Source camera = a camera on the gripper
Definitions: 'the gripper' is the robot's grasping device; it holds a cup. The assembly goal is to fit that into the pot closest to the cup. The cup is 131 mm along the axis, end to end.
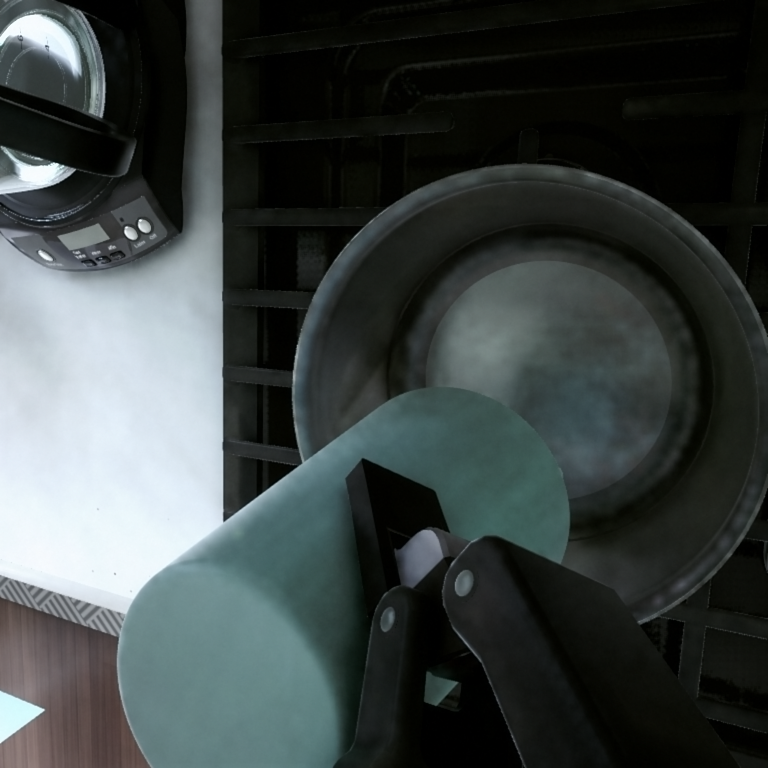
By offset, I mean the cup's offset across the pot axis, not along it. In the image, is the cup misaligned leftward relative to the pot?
Yes

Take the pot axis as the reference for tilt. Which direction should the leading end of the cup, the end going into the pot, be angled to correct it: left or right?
left

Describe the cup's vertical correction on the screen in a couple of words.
Move it up
